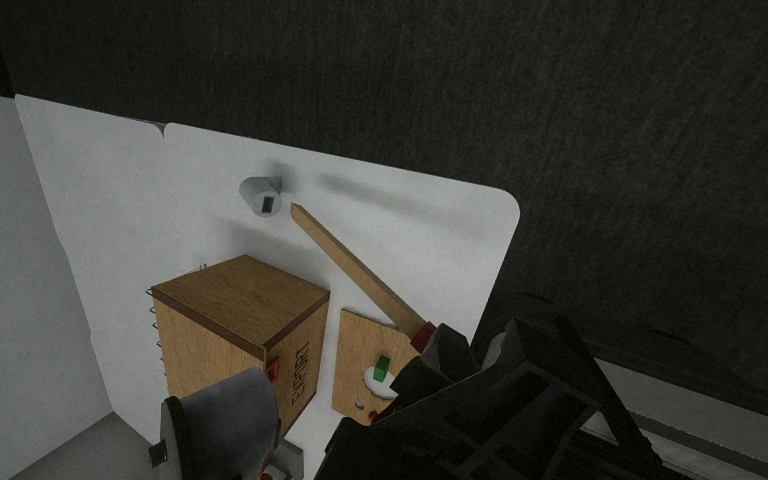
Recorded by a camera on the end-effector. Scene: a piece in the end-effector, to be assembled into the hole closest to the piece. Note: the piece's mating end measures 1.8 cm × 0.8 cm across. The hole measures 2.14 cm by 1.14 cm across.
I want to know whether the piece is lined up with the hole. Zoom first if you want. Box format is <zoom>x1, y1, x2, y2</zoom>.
<zoom>240, 150, 340, 250</zoom>
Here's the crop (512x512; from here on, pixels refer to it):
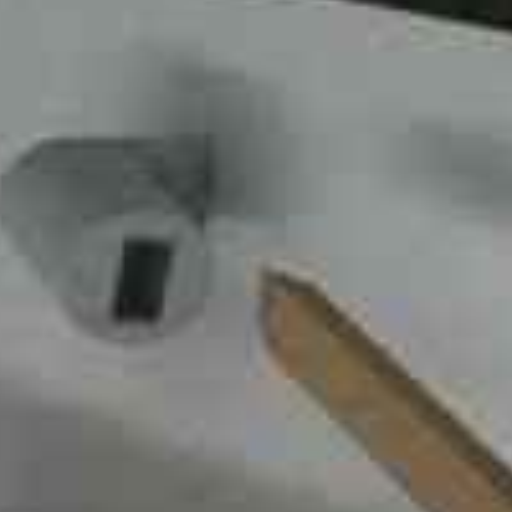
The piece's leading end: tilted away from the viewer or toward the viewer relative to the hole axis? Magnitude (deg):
0°
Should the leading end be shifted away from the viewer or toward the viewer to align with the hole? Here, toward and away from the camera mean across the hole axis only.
away
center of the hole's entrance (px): (142, 281)
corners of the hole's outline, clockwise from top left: (127, 241), (173, 244), (157, 318), (111, 318)
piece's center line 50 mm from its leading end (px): (376, 403)
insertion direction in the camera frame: [-0.67, -0.55, 0.49]
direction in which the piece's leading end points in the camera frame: [-0.68, -0.54, 0.49]
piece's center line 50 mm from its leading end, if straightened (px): (374, 404)
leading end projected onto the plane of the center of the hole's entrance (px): (185, 214)
